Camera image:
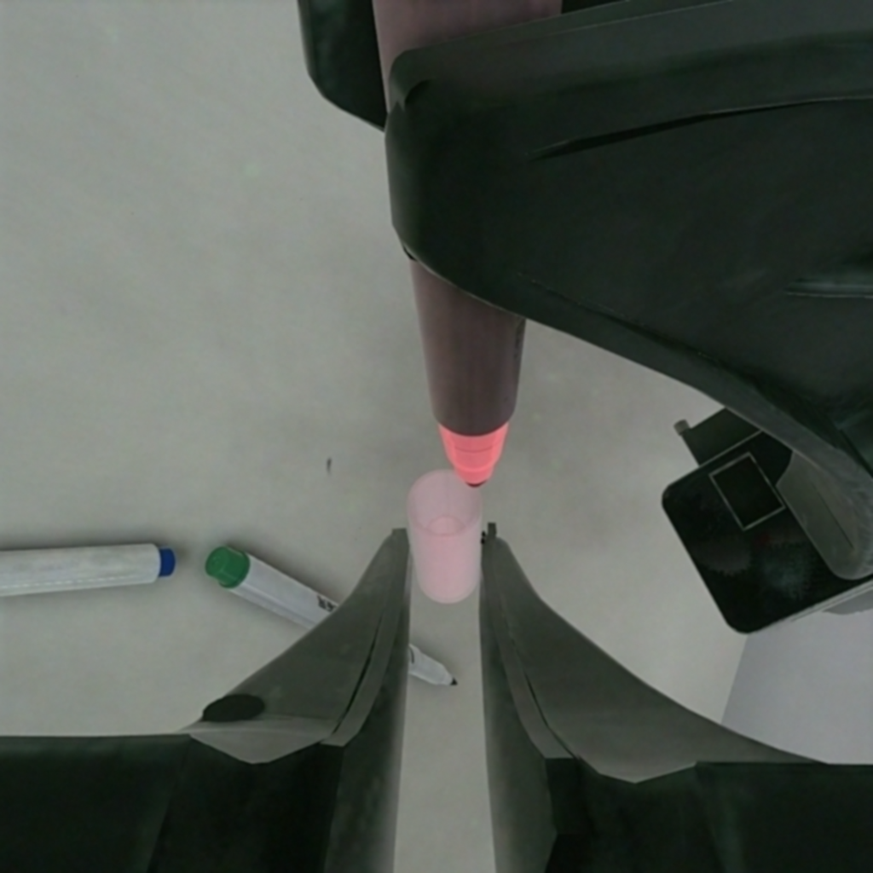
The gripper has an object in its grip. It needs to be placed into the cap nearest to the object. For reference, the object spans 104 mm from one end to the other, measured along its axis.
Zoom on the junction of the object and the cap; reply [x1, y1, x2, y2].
[350, 360, 570, 580]
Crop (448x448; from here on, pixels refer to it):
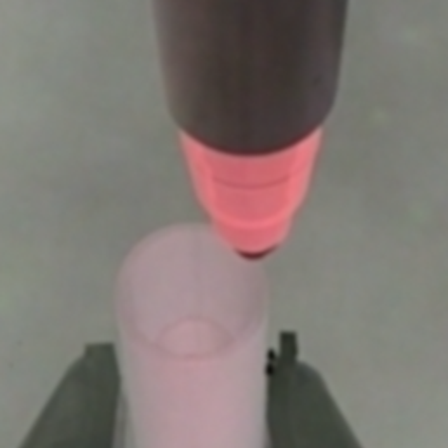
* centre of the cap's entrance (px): (191, 291)
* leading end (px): (255, 249)
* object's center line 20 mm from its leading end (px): (254, 129)
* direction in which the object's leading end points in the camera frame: [0.05, 0.47, 0.88]
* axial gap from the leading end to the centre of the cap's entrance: 3.2 mm
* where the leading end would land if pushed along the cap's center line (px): (254, 265)
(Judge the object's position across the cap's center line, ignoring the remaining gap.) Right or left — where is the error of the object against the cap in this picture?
Right
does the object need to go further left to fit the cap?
yes
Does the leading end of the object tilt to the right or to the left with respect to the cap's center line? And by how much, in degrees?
1.5° right
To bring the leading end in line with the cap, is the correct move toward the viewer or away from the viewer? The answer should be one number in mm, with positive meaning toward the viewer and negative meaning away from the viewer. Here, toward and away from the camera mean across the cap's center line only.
2.3
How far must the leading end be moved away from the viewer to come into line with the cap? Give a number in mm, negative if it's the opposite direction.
-2.3
